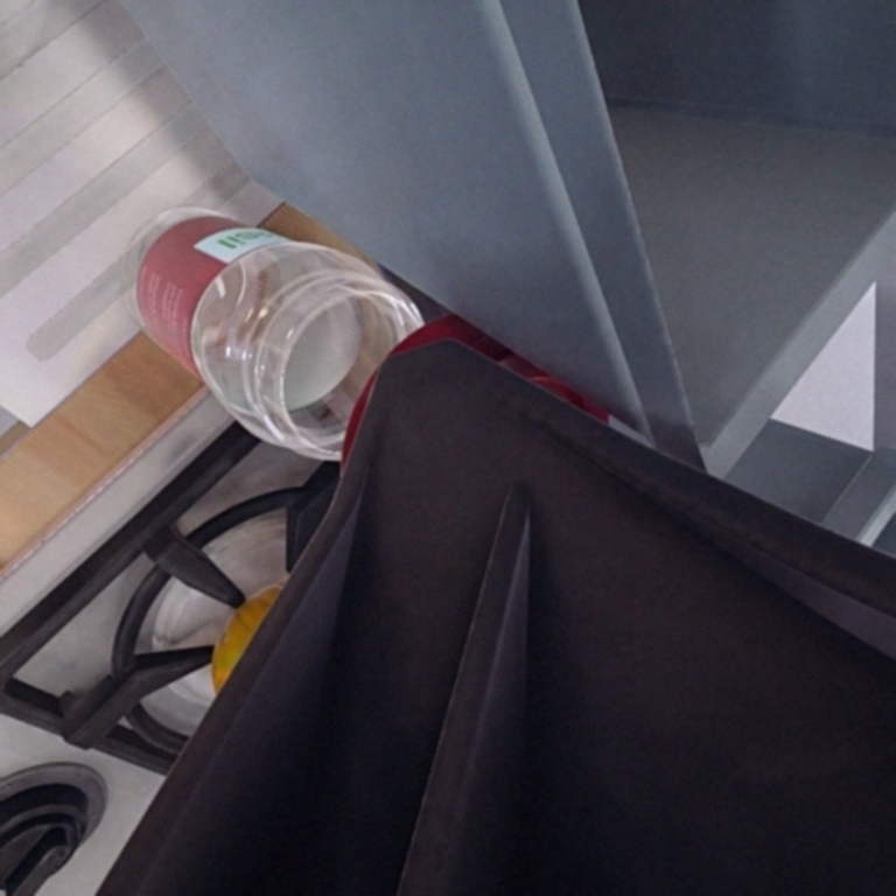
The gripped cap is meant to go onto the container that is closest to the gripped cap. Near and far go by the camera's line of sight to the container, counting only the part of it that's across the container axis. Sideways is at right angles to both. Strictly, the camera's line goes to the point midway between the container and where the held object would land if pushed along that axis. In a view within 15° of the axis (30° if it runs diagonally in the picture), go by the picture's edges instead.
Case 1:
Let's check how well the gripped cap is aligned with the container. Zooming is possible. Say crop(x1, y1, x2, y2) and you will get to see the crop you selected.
crop(220, 150, 620, 550)
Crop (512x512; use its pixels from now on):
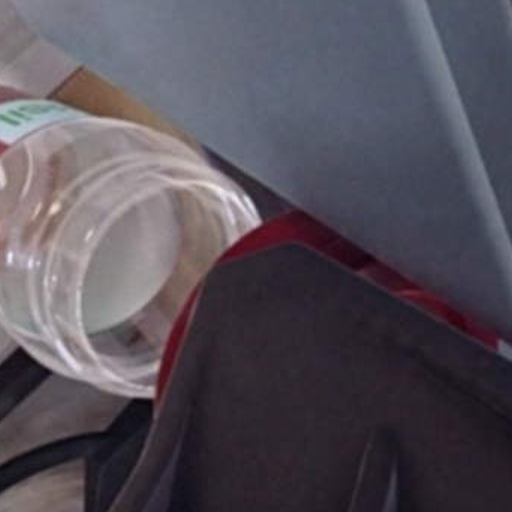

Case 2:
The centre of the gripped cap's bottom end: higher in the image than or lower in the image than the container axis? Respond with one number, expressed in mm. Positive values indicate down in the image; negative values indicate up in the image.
0.7

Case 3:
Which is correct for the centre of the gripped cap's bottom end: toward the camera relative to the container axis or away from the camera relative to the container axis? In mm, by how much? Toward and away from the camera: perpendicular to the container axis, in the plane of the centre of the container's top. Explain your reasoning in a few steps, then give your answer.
Leading end at (297, 367), container at (176, 291)
Gap along the axis ≈ 30.1 mm
Pushed straight on, it lands at (182, 299)
Its miss has a component of 8.7 px away from the camera
Scale that way ≈ 5.13 px/mm
Offset = 8.7 / 5.13 = 1.7 mm
Answer: 1.7 mm away

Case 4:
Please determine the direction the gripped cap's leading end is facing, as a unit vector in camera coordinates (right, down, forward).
[-0.62, -0.38, 0.69]

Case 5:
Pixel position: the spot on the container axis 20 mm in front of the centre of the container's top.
(248, 333)

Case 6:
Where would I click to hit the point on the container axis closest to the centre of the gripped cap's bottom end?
(292, 358)

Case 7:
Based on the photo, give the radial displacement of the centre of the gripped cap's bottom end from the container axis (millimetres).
1.8
